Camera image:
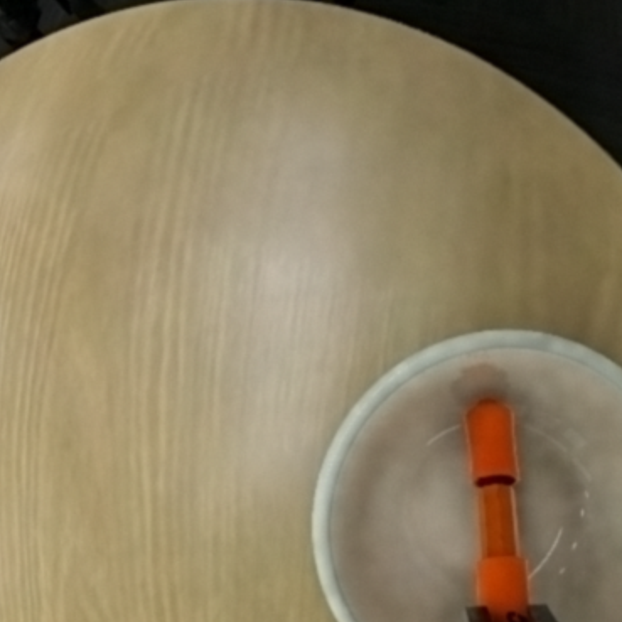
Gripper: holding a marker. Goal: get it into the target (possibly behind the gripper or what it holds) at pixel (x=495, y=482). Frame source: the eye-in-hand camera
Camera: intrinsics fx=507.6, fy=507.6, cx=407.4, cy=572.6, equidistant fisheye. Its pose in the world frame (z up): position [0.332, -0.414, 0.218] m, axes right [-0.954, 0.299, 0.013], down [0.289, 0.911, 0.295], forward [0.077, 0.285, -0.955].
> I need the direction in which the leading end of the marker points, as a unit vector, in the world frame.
[-0.24, -0.82, -0.51]
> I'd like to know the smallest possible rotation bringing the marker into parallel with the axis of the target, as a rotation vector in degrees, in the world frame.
[-4, 1, 1]
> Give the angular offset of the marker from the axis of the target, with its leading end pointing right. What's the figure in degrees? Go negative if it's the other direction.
0
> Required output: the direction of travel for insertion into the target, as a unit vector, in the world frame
[-0.23, -0.87, -0.45]
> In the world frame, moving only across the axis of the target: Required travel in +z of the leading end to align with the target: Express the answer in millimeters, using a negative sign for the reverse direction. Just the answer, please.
0.5
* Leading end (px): [495, 491]
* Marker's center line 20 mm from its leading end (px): [500, 543]
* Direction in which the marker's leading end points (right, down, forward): [-0.02, -0.97, 0.24]
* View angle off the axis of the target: 71 deg
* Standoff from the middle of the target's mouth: 3.4 mm
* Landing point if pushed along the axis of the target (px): [494, 482]
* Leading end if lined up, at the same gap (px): [496, 490]
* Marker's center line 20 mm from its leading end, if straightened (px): [500, 544]
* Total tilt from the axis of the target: 5 deg
